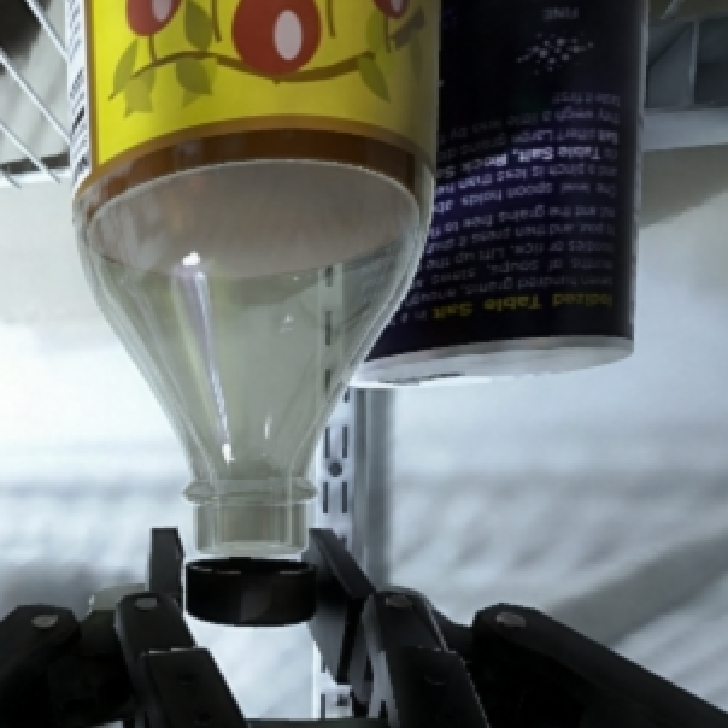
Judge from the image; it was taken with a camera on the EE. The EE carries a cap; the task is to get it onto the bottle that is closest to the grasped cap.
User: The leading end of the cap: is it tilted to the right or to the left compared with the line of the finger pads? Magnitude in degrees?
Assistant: 0°
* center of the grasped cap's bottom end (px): (250,564)
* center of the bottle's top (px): (249,551)
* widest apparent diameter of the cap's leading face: 133 px
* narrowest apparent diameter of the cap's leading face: 17 px
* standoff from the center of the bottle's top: 4.1 mm
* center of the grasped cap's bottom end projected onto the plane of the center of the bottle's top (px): (250,546)
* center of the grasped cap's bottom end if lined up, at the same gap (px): (249,570)
